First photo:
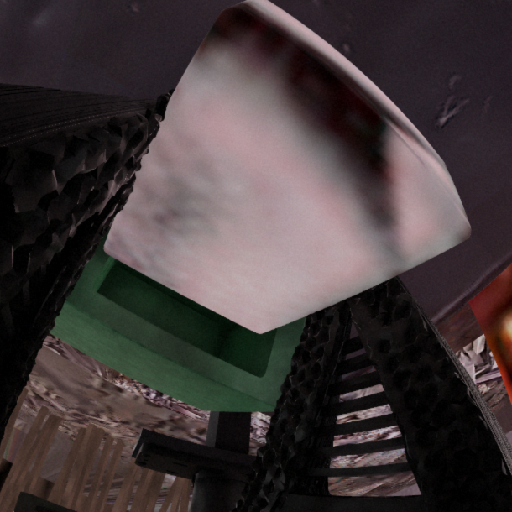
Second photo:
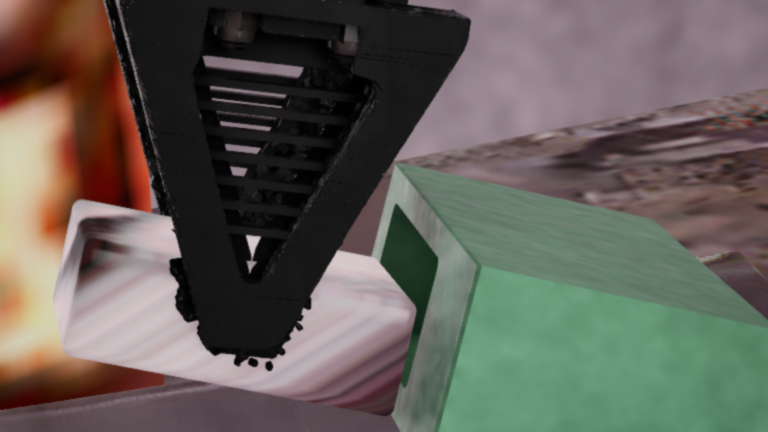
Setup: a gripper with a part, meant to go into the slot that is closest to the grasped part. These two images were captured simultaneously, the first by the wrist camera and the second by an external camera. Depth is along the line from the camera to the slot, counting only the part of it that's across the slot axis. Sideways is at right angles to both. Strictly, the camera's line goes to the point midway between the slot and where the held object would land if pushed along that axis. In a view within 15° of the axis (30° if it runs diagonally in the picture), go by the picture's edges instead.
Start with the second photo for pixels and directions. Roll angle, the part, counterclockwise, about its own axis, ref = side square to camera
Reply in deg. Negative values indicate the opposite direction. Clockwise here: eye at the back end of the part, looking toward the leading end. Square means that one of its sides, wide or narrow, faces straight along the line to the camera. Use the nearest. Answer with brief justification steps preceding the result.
Across its leading end, its midline runs from [374, 389] to [399, 280]
Square to the camera, that would run from [375, 391] to [397, 279]
So it's rolled about 10° clockwise
Answer: -10
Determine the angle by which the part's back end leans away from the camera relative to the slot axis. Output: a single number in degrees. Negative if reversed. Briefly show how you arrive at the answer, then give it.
If it were straight, the part would be seen about 78° from end-on
It's seen about 79° from end-on
Its back end leans 79 - 78 = 1° away from the camera, so its leading end points toward the camera
Answer: 1
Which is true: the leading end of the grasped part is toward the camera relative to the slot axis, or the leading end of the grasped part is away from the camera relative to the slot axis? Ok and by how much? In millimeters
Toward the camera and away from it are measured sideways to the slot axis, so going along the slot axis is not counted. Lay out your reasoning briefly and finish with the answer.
The second photo: leading end at [386, 335], slot at [400, 292]
The first photo: leading end at [197, 265], slot at [199, 298]
Let g be the gap along the axis, d the offset away from the second photo's camera, and s the offset downward in the second photo
s ≈ 9.5 mm
In the second photo it looks 0.9 mm out along the axis: 0.98 g + 0.2 d = 0.9
In the first photo it looks -8.5 mm across the axis (down is positive): 0.77 d - 0.64 s = -8.5
Solving: g = 1.6 mm, d = -3.1 mm
Answer: 3.1 mm toward
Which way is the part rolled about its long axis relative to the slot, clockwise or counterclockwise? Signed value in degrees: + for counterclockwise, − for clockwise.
3
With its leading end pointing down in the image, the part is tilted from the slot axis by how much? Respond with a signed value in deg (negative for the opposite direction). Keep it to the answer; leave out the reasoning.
-1
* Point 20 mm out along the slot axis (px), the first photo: [233, 274]
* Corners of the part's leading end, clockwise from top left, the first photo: [136, 194], [273, 275], [260, 336], [100, 252]
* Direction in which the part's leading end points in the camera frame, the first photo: [-0.48, 0.40, 0.78]
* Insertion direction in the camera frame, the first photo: [-0.47, 0.40, 0.79]
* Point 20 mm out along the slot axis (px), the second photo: [309, 272]
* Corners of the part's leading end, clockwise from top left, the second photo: [380, 257], [419, 305], [393, 419], [356, 362]
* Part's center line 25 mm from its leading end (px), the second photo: [270, 312]
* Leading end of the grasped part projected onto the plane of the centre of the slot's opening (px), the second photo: [393, 336]
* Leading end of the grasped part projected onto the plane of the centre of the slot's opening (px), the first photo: [195, 267]
